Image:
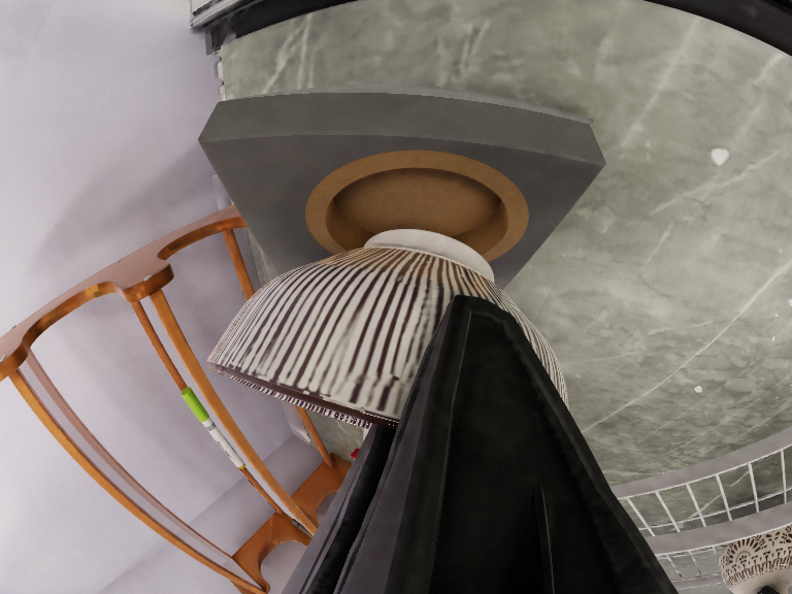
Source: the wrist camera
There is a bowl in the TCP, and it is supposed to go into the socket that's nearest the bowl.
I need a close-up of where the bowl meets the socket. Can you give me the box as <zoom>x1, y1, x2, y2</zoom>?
<zoom>230, 0, 710, 480</zoom>
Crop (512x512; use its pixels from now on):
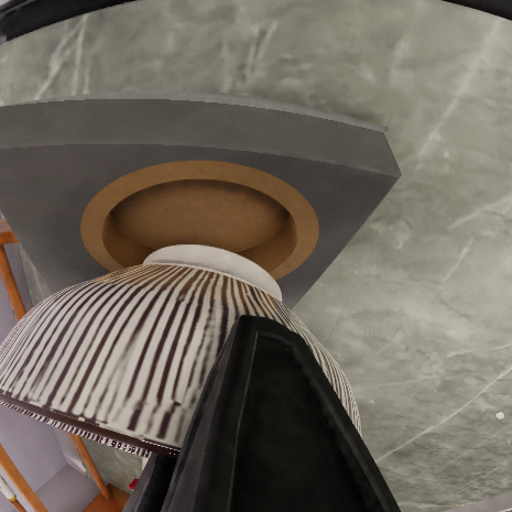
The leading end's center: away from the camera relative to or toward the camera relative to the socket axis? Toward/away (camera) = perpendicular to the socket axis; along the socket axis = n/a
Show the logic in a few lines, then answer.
Leading end at [211, 287], socket at [199, 244]
Gap along the axis ≈ 21.6 mm
Pushed straight in, it lands at [210, 234]
Its miss has a component of 9.9 px toward the camera
Scale that way ≈ 1.41 px/mm
Offset = 9.9 / 1.41 = 7.0 mm
So: Toward
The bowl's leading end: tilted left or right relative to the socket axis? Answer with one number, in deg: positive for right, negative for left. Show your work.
Leading end at [211, 287]
50 mm back along its center line: [171, 430]
If it were straight, that would be at [209, 436]
The difference has a component of 37.8 px left
At about 3.3 px/mm, that's 37.8 / 3.3 = 11.5 mm
Its back end leans asin(11.5 / 50) = 13° that way, so its leading end points right
So: 13
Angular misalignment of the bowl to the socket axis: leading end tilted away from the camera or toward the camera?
Away
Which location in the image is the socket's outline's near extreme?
[197, 178]
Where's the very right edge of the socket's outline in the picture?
[295, 246]
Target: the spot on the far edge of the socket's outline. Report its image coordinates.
[200, 286]
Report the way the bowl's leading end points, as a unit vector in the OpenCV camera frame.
[0.27, -0.88, 0.39]
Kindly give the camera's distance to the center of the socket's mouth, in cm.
14.3 cm
